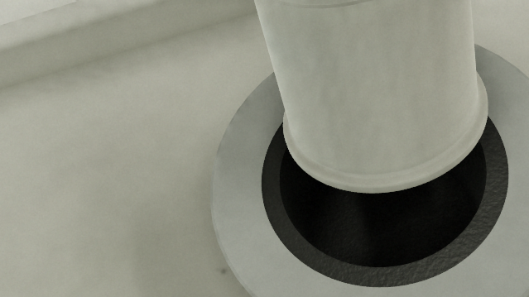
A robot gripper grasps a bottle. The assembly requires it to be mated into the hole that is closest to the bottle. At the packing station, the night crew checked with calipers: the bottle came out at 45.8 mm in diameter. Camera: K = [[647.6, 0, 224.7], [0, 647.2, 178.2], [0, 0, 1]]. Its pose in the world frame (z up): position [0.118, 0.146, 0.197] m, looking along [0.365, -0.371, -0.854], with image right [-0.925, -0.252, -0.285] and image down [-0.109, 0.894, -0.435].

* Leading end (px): (381, 115)
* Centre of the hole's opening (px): (378, 170)
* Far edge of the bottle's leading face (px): (370, 51)
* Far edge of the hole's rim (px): (364, 88)
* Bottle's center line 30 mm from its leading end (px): (362, 11)
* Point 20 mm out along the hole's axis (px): (370, 128)
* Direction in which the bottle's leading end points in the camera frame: [0.30, 0.61, 0.73]
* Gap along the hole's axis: 0.0079 m
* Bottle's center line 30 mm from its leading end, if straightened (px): (369, 34)
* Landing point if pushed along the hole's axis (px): (384, 132)
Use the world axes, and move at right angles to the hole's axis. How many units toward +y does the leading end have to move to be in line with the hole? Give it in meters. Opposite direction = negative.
0.0106
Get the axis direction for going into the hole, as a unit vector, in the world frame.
[0.00, 0.00, -1.00]
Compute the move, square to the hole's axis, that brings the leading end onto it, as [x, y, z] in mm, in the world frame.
[-0.3, 10.6, 0.0]
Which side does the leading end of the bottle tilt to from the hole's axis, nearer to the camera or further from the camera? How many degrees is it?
Nearer, 12°
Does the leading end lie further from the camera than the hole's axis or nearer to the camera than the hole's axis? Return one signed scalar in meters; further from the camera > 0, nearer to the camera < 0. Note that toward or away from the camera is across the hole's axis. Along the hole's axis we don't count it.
0.0102
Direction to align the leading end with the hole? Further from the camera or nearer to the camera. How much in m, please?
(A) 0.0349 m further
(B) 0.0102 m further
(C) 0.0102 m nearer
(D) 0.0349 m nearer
C
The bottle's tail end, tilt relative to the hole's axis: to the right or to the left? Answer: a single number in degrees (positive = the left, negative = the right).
1
